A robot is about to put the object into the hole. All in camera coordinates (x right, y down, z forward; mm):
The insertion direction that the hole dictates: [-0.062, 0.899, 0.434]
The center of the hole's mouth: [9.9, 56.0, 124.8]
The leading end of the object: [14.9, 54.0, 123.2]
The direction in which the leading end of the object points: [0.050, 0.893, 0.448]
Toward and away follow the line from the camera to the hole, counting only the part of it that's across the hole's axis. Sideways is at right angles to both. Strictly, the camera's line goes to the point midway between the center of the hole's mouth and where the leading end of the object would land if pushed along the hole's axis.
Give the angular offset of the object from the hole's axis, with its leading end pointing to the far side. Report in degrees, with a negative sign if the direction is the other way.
2
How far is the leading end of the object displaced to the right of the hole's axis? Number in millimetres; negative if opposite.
4.8
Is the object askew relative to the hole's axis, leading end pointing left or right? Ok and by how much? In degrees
Right, 6°
